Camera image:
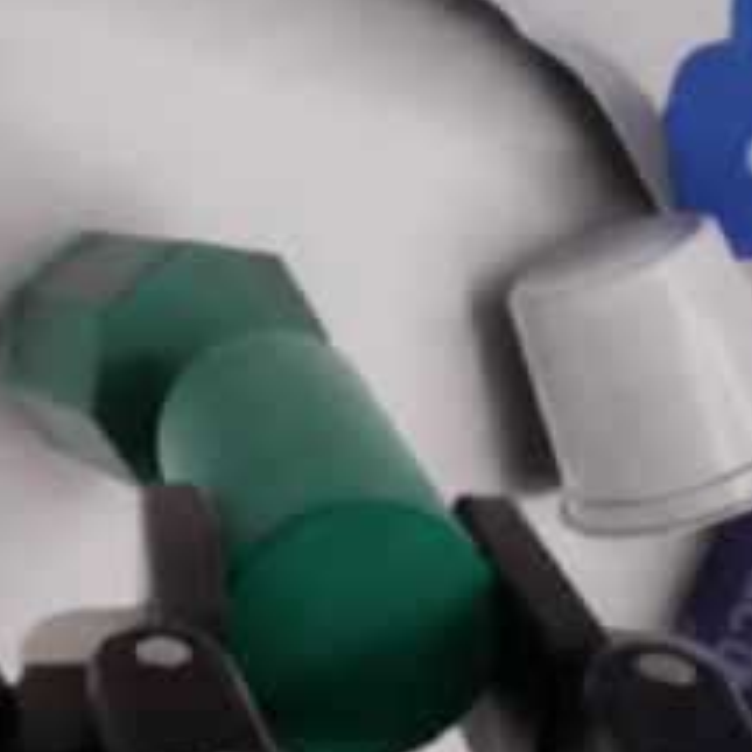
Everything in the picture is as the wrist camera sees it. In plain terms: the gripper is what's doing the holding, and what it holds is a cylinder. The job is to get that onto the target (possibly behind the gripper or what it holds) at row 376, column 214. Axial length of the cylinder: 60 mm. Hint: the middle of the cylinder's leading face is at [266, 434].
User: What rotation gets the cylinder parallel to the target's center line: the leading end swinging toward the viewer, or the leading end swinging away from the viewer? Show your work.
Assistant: Leading end at [266, 434]
50 mm back along its center line: [333, 581]
If it were straight, that would be at [505, 511]
The difference has a component of 118.4 px toward the viewer
At about 7.61 px/mm, that's 118.4 / 7.61 = 15.6 mm
Its back end leans asin(15.6 / 50) = 18° that way, so its leading end points away from the viewer
So: toward
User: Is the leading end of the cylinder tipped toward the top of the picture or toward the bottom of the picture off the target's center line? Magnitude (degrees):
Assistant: up, 14°
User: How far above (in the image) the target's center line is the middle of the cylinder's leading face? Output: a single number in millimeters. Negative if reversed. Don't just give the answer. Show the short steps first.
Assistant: Leading end at [266, 434], target at [214, 376]
Gap along the axis ≈ 18.3 mm
Pushed straight on, it lands at [203, 413]
Its miss has a component of 38.8 px toward the bottom of the picture
Scale that way ≈ 6.86 px/mm
Offset = 38.8 / 6.86 = 5.7 mm
So: -5.7
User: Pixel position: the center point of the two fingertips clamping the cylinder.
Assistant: [318, 562]
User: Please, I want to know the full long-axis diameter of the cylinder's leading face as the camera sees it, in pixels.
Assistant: 221 px
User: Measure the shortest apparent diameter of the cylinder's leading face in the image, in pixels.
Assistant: 203 px
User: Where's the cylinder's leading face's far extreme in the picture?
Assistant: [365, 472]
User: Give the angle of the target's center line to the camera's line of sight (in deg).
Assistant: 30°
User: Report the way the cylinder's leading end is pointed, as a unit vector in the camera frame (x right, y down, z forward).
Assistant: [-0.03, -0.34, 0.94]
